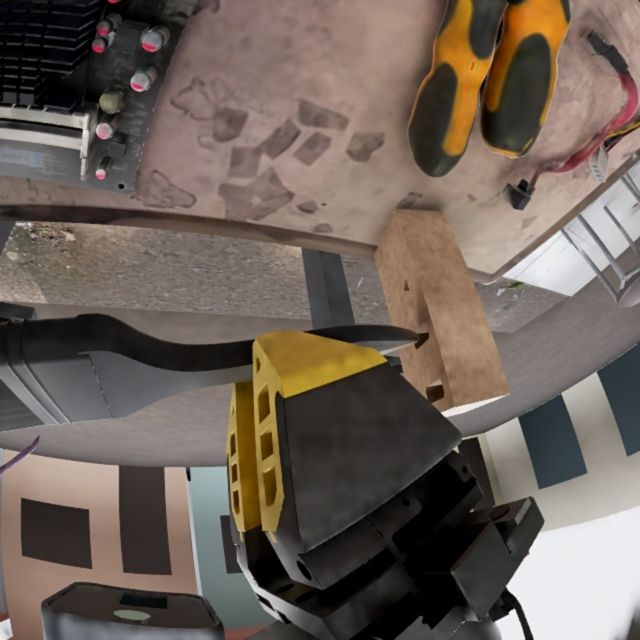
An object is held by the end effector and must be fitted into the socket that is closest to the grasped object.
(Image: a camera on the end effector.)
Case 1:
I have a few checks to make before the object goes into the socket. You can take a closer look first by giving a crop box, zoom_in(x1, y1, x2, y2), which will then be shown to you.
zoom_in(350, 270, 470, 390)
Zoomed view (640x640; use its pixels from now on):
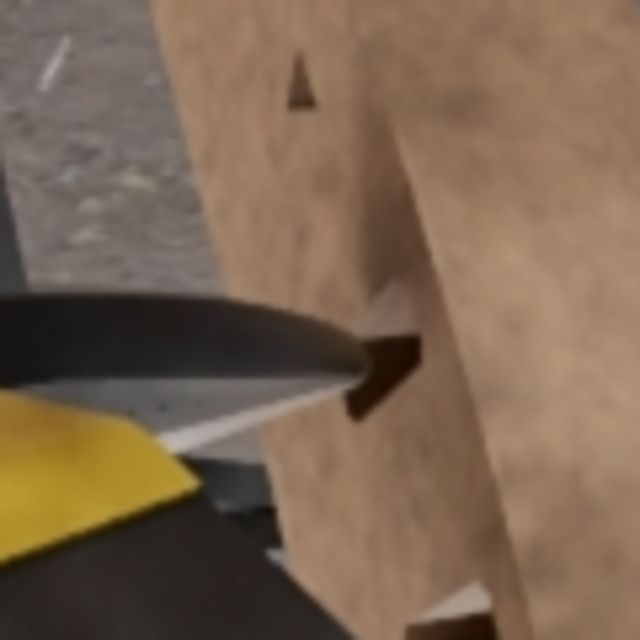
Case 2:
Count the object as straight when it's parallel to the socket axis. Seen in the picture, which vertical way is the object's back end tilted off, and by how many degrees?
Down, 2°
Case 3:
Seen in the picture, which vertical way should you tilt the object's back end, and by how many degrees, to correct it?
Up, 2°
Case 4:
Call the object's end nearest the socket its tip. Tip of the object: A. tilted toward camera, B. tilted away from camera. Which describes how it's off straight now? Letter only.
B
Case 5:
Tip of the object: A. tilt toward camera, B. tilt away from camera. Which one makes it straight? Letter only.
A
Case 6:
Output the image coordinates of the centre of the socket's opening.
[376, 353]
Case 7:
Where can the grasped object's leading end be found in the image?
[356, 356]
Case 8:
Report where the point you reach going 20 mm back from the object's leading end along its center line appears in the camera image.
[220, 378]
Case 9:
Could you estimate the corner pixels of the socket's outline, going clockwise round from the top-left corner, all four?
[401, 270], [426, 360], [351, 430], [330, 347]
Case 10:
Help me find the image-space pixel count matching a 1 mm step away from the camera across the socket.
4.5
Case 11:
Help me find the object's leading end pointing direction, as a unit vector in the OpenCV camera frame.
[0.83, -0.07, 0.55]
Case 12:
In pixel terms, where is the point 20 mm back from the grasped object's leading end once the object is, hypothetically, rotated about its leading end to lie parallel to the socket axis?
[173, 375]
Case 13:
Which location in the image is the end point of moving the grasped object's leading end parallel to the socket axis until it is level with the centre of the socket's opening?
[376, 354]
